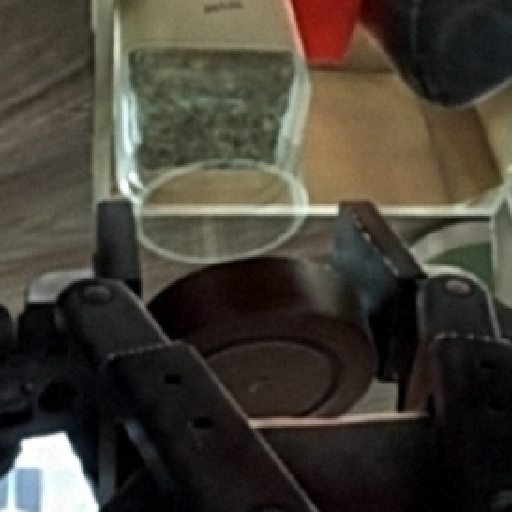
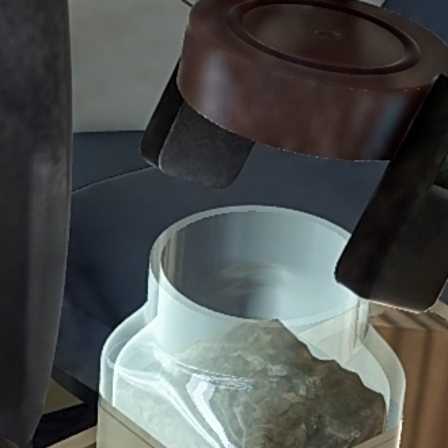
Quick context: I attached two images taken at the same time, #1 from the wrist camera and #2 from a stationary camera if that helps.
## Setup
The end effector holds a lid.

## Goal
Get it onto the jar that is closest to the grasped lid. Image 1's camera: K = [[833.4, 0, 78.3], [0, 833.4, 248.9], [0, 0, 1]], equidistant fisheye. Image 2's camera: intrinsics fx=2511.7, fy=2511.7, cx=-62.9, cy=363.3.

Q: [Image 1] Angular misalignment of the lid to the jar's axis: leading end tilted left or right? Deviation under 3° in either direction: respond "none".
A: none
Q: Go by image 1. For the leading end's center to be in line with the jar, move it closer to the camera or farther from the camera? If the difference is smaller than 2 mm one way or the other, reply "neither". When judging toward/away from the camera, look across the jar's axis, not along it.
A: Farther
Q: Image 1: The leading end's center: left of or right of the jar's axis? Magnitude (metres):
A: Right, 0.0034 m
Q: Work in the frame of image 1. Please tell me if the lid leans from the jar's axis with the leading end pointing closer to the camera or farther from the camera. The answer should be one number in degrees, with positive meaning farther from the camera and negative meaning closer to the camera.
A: +10
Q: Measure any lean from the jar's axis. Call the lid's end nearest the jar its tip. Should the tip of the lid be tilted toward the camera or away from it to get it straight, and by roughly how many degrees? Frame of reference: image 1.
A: Toward the camera, 10°
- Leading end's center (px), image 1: (249, 333)
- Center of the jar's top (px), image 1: (219, 215)
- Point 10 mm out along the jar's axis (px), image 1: (223, 255)
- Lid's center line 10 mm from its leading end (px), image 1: (256, 377)
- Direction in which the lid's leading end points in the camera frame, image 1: [0.01, -0.73, 0.68]
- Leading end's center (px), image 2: (307, 104)
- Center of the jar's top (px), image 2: (261, 264)
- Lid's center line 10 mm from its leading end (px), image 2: (320, 48)
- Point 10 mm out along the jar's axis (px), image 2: (265, 214)
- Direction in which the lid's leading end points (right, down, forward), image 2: [-0.14, 0.87, 0.48]
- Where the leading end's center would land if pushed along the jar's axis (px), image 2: (293, 260)
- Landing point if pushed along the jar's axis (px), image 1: (233, 201)
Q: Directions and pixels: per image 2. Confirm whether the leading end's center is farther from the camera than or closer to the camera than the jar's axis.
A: Farther
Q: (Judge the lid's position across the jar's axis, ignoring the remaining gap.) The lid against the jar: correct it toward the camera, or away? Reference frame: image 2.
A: toward the camera
